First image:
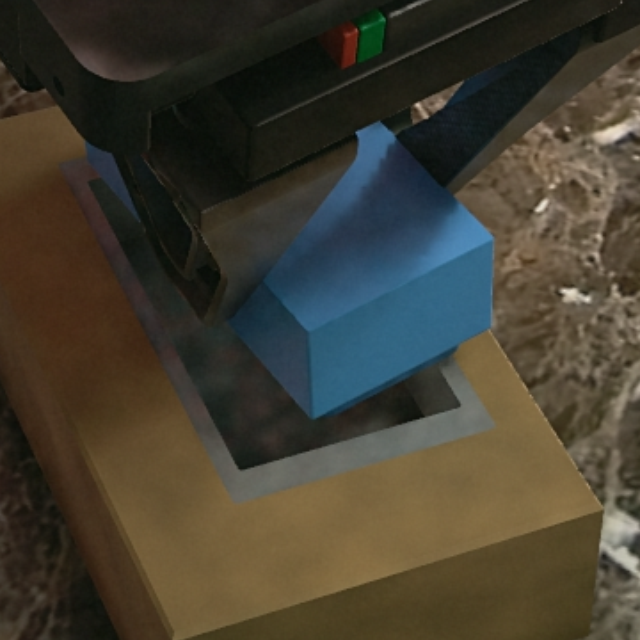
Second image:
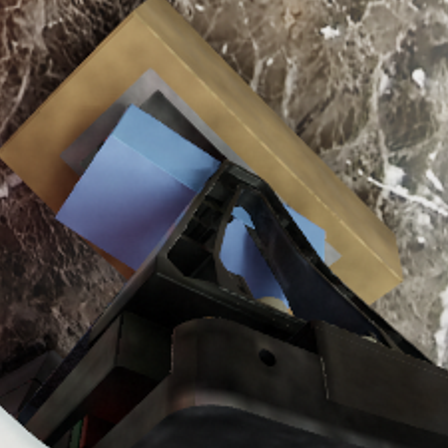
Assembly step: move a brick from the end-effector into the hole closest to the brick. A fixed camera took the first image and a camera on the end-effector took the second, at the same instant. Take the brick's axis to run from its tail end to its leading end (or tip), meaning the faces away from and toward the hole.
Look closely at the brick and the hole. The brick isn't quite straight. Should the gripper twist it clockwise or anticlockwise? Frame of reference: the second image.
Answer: clockwise
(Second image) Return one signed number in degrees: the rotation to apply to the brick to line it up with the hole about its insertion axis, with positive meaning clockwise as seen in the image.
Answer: 11.0
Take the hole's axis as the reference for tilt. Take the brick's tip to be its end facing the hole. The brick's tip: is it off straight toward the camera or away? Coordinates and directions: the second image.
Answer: Toward, by 4.1°.
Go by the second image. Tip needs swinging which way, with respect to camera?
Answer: Away from the camera.
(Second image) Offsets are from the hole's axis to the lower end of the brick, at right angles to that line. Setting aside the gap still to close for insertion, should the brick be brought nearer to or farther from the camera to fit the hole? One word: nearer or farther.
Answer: farther
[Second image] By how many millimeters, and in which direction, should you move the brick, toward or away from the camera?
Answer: 4.4 mm away from the camera
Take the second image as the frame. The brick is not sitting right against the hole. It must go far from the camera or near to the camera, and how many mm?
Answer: Far from the camera, by 4.4 mm.
